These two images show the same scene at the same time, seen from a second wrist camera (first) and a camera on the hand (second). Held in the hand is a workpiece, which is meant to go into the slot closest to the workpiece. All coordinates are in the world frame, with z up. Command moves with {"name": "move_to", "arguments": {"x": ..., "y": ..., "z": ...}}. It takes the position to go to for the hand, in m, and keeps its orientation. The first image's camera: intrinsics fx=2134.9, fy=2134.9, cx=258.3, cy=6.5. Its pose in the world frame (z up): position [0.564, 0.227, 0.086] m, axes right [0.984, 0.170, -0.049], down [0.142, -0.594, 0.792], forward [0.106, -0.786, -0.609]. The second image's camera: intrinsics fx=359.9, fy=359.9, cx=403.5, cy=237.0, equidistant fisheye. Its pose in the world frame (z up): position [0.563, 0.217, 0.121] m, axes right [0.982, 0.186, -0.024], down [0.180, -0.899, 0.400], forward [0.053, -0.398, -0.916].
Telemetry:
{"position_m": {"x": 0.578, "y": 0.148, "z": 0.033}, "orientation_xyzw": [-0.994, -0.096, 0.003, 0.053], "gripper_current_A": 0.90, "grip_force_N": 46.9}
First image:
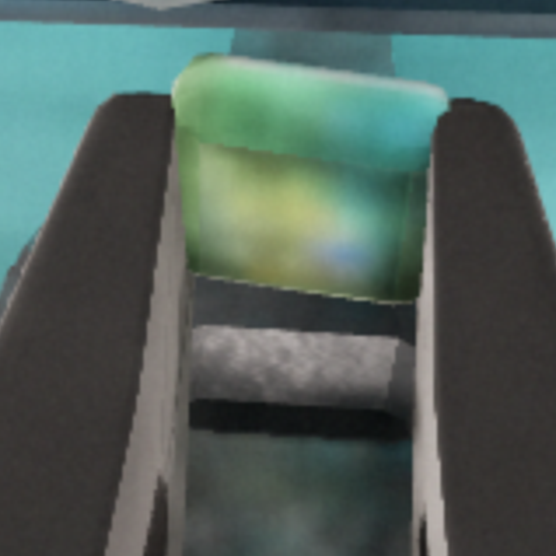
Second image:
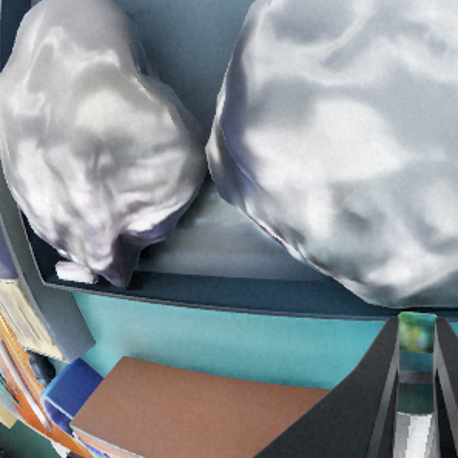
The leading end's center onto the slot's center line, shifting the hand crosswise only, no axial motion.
{"name": "move_to", "arguments": {"x": 0.579, "y": 0.148, "z": 0.032}}

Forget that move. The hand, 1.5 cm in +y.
{"name": "move_to", "arguments": {"x": 0.578, "y": 0.163, "z": 0.033}}
